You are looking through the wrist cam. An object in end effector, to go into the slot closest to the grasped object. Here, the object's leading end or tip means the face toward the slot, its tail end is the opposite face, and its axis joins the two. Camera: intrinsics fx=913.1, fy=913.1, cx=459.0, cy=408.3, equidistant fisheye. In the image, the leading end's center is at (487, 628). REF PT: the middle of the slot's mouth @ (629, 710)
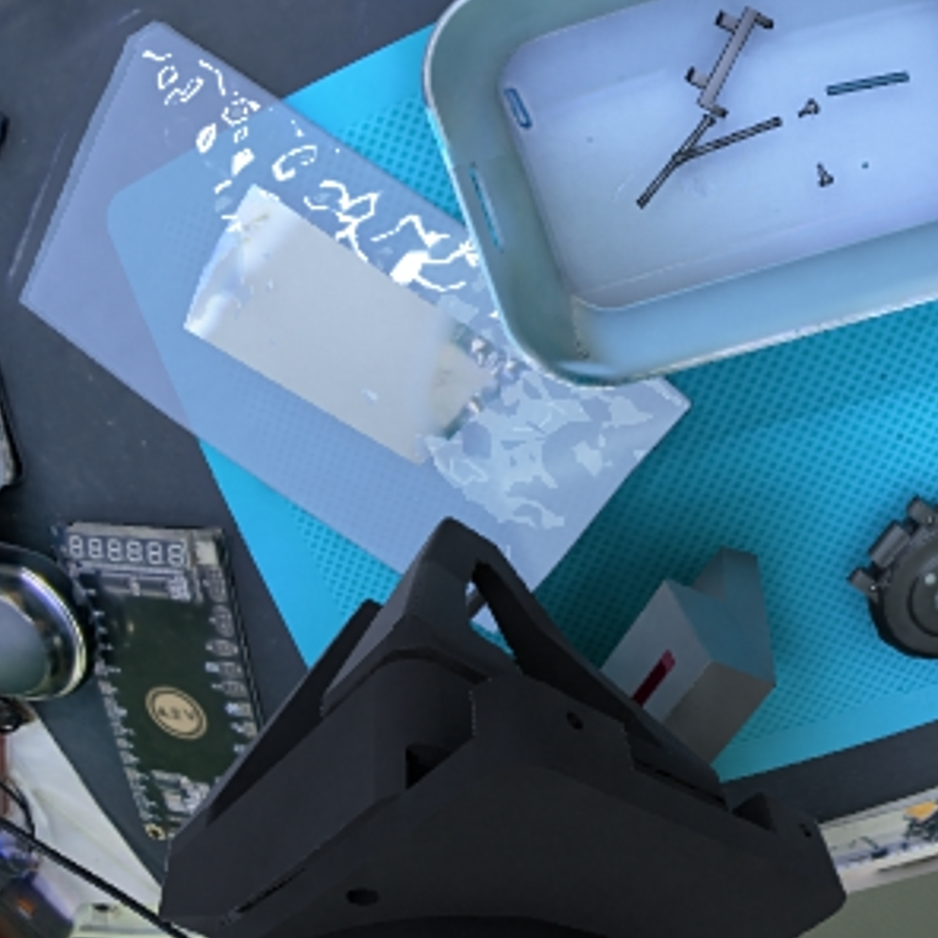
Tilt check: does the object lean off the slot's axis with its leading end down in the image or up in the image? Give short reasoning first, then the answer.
Leading end at (487, 628)
10 mm back along its center line: (452, 605)
If it were straight, that would be at (448, 613)
The difference has a component of 8.2 px up in the image
At about 4.51 px/mm, that's 8.2 / 4.51 = 1.8 mm
Its tail end leans asin(1.8 / 10) = 10° that way, so its leading end points down in the image
So: Down

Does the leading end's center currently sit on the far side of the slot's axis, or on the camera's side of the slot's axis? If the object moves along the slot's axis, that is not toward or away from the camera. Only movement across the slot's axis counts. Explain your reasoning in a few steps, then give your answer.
Leading end at (487, 628), slot at (629, 710)
Gap along the axis ≈ 33.3 mm
Pushed straight in, it lands at (608, 674)
Its miss has a component of 32.6 px away from the camera
Scale that way ≈ 2.21 px/mm
Offset = 32.6 / 2.21 = 14.8 mm
So: Far side

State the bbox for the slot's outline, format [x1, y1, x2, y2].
[594, 659, 667, 759]

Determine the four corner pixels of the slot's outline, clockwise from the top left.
(661, 659), (667, 672), (599, 759), (594, 745)

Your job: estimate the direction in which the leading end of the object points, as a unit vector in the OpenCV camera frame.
[0.79, 0.57, 0.20]

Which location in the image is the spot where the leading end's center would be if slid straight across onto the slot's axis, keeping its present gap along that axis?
(502, 664)
